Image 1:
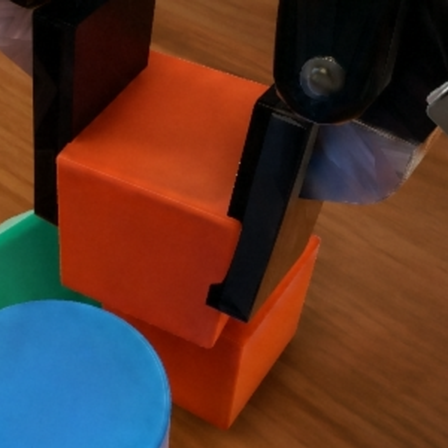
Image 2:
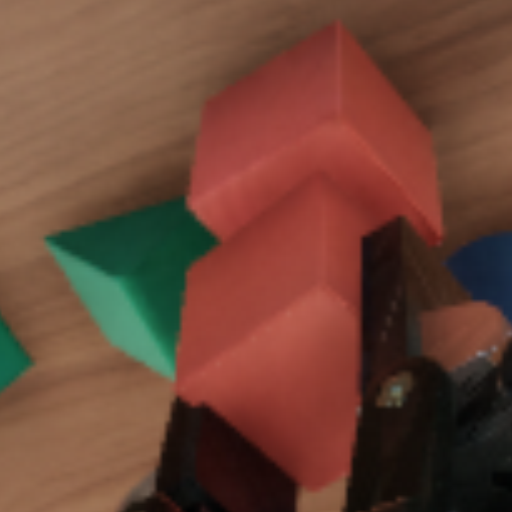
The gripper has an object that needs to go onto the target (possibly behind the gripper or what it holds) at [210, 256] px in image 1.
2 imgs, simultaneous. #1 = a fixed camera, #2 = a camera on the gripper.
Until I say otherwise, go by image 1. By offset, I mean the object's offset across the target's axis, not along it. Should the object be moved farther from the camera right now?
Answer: Yes

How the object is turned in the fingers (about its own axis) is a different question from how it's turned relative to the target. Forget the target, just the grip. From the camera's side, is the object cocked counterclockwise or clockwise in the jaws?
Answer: counterclockwise

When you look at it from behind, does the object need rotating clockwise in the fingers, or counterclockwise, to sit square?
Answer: clockwise

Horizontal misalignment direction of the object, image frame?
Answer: left

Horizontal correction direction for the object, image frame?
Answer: right

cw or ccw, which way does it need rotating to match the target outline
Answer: cw

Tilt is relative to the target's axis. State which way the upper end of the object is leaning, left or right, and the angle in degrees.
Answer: Right, 4 degrees

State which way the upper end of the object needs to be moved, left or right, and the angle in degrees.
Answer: Left, 4 degrees

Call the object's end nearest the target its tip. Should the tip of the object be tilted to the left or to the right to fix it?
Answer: The tip should be tilted to the right.
